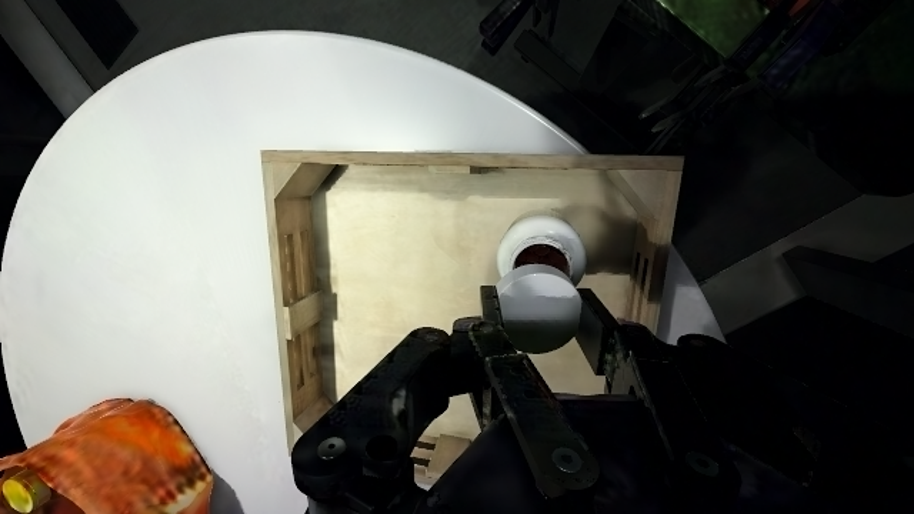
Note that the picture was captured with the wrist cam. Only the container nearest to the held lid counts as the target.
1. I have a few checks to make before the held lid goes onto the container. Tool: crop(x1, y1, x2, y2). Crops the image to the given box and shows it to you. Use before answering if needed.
crop(460, 220, 620, 380)
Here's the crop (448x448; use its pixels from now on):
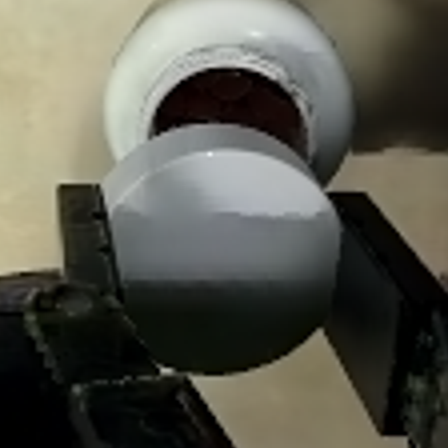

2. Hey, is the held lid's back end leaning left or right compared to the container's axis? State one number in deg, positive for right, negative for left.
11

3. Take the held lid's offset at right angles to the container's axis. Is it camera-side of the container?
No.

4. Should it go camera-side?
Yes.

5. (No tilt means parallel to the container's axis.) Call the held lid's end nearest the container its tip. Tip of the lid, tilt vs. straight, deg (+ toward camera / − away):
7°

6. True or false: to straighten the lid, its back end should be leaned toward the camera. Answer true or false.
true

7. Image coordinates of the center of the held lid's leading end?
(206, 236)

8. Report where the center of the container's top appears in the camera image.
(226, 141)

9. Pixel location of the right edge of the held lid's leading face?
(328, 229)

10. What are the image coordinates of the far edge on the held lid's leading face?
(204, 340)

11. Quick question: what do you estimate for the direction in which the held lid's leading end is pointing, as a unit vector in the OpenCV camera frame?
[0.02, -0.32, 0.95]

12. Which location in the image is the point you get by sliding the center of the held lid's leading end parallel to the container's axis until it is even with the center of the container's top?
(208, 165)

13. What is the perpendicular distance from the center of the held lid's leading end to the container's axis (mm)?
6.2
